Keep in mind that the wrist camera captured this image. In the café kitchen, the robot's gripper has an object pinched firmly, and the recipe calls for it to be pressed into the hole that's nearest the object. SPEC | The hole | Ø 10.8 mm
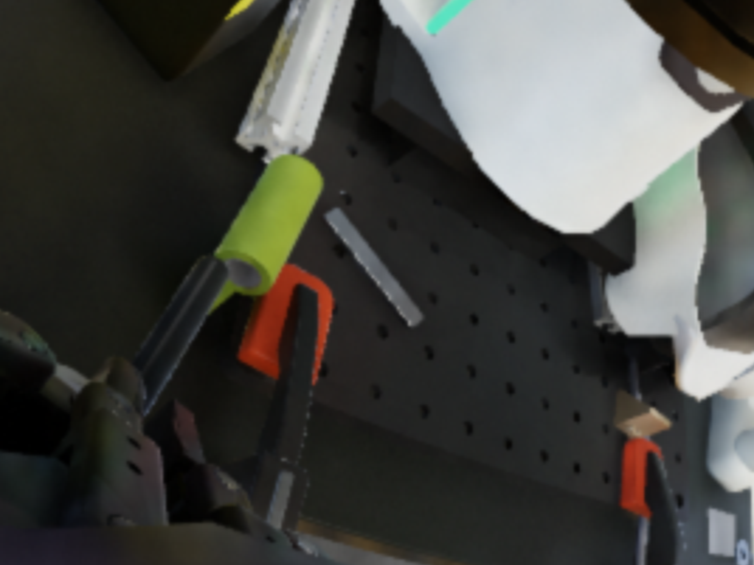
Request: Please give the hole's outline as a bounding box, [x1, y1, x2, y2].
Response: [223, 259, 259, 286]
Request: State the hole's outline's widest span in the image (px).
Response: 38
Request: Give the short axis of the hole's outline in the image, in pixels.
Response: 22
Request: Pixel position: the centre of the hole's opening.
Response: [241, 273]
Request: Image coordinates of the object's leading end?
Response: [216, 263]
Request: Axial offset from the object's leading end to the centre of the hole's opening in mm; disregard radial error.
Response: 3 mm
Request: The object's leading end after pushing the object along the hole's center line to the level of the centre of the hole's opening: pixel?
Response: [220, 257]
